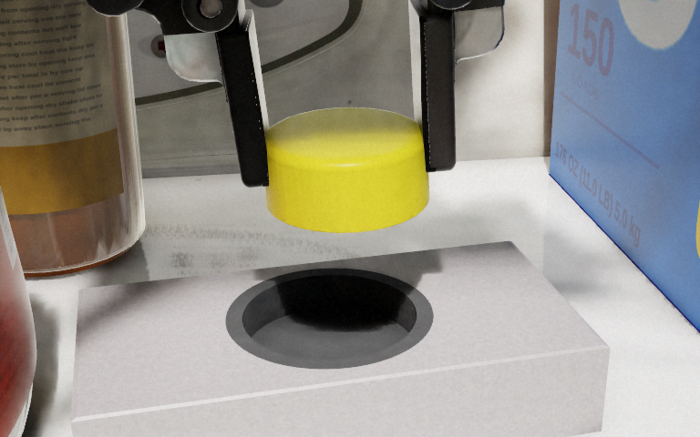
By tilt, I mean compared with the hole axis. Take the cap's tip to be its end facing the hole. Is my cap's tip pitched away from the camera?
Yes.

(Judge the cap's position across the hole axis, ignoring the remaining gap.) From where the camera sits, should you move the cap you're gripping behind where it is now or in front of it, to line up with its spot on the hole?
In front

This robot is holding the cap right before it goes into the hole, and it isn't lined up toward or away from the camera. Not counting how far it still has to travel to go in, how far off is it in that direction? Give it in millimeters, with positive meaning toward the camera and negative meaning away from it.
-4 mm

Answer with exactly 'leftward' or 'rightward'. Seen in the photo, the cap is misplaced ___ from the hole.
rightward

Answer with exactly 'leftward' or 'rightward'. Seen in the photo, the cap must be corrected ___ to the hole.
leftward
